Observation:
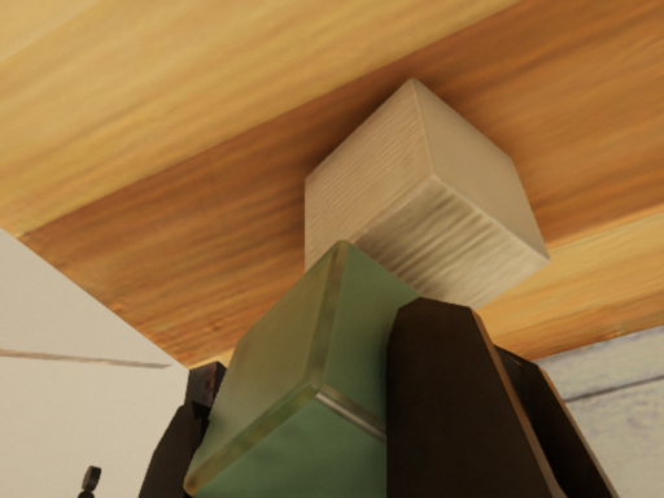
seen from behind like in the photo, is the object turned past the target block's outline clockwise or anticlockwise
anticlockwise
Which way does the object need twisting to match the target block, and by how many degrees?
Clockwise, 4°
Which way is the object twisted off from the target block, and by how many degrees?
Counterclockwise, 4°
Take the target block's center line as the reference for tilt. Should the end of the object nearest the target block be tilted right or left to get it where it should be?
left
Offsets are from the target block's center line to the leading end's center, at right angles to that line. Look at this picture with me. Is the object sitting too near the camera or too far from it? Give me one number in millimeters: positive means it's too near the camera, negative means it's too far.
-2.7 mm
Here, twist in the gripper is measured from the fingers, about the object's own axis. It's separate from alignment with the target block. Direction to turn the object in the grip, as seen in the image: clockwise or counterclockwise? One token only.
clockwise
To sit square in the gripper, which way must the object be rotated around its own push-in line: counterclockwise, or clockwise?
It must be rotated clockwise, by 12 degrees.
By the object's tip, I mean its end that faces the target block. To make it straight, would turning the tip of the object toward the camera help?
Yes
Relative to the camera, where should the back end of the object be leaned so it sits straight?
Away from the camera
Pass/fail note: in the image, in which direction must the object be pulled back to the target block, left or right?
Right
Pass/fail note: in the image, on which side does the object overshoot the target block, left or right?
Left
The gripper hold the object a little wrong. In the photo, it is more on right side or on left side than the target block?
Left side
